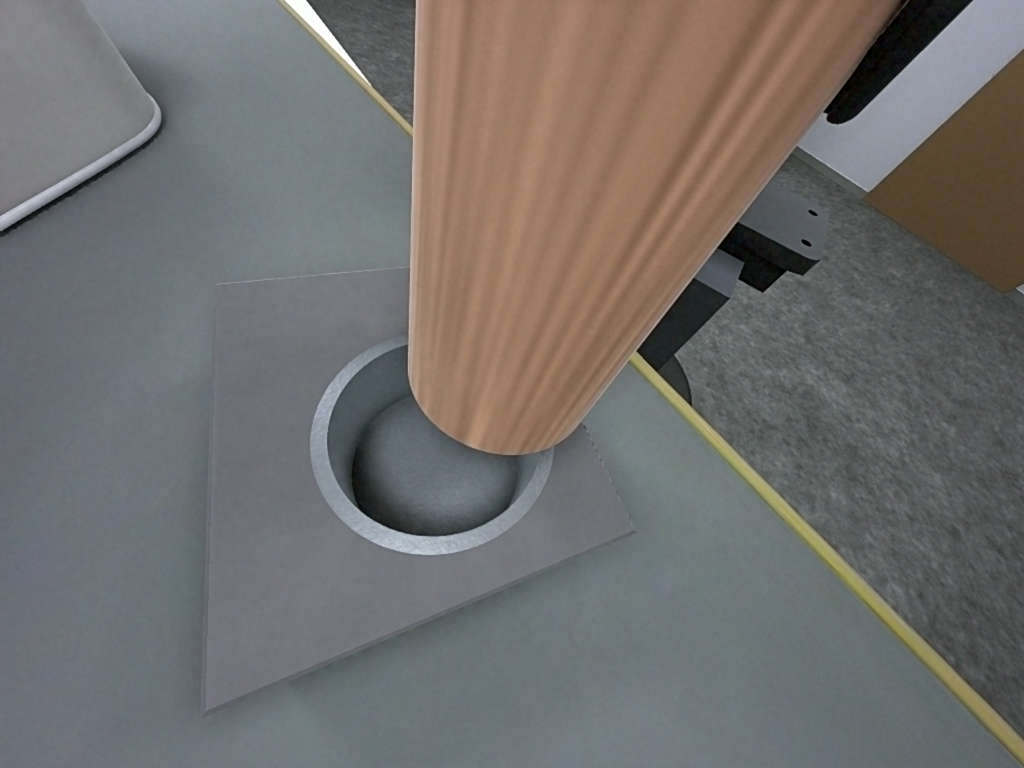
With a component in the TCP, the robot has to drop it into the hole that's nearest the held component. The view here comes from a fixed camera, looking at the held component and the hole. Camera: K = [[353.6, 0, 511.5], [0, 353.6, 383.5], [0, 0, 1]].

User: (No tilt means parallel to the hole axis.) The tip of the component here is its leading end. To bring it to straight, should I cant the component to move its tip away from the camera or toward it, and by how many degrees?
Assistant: Tip away from the camera, 6.0°
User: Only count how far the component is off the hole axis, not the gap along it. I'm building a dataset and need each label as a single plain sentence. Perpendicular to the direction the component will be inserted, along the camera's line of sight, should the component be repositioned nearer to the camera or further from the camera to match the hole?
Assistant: It should be repositioned nearer to the camera.
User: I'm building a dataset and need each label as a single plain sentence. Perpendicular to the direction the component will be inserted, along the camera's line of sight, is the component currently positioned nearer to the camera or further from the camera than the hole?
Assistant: It is positioned further from the camera.
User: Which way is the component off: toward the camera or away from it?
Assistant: Away from the camera, 15 mm.
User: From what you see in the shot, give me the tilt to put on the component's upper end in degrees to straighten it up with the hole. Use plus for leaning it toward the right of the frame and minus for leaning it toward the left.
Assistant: -2.3°
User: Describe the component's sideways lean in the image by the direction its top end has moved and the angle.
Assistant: Right, 2.3°
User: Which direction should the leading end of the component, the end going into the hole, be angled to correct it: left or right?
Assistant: right
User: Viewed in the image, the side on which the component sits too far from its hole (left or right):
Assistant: Right
